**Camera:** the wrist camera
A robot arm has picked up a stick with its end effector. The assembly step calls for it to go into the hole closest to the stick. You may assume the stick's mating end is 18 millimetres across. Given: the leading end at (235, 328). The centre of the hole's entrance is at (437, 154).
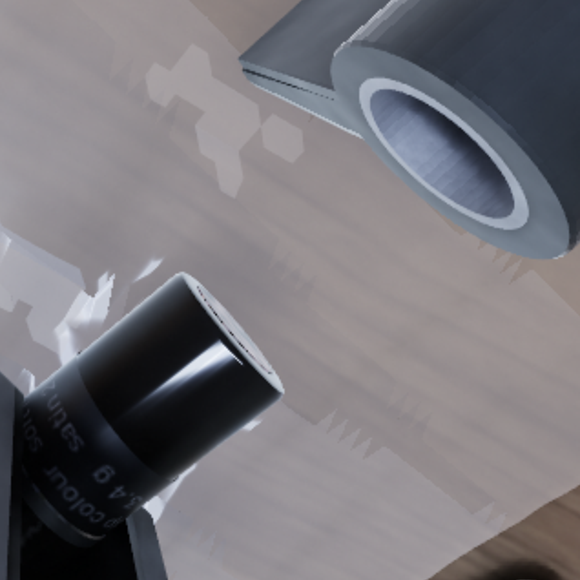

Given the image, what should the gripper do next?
Swing the stick's tail end 3° down in the image and 7° toward the camera, pivoting on its leading end. Shift the stick 3.8 mm away from the camera. Then guide it straight in.
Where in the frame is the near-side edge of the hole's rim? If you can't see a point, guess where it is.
(464, 130)
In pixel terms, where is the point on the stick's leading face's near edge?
(228, 333)
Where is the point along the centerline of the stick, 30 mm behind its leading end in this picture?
(43, 480)
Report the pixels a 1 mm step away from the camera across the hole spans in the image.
3.1
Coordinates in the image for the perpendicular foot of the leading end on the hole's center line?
(236, 330)
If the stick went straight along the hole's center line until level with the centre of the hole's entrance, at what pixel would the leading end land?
(445, 144)
